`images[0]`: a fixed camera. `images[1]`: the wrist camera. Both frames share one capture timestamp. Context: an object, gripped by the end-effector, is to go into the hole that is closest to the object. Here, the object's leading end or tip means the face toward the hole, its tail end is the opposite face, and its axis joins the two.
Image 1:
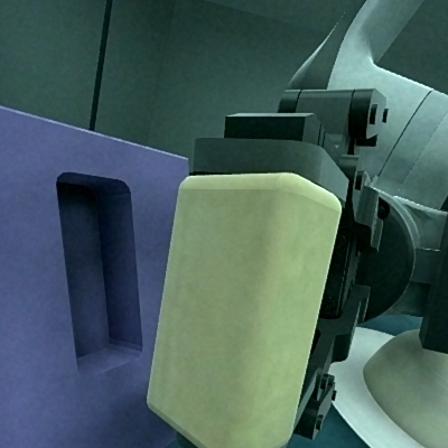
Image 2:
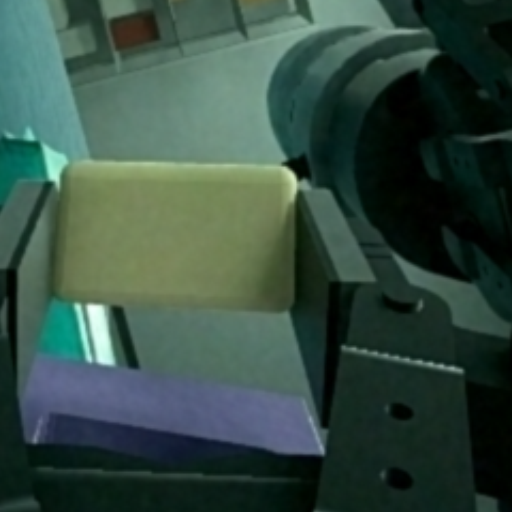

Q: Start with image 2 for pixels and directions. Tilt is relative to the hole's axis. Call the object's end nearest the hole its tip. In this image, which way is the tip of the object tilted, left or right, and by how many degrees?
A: Right, 9 degrees

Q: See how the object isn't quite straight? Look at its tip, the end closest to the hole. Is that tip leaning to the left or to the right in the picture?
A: Right

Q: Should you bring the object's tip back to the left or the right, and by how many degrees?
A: The left, 9°

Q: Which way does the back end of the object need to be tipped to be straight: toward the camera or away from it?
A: The back end needs to be tipped toward the camera.

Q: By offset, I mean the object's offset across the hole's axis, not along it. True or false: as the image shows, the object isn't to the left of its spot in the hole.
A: False
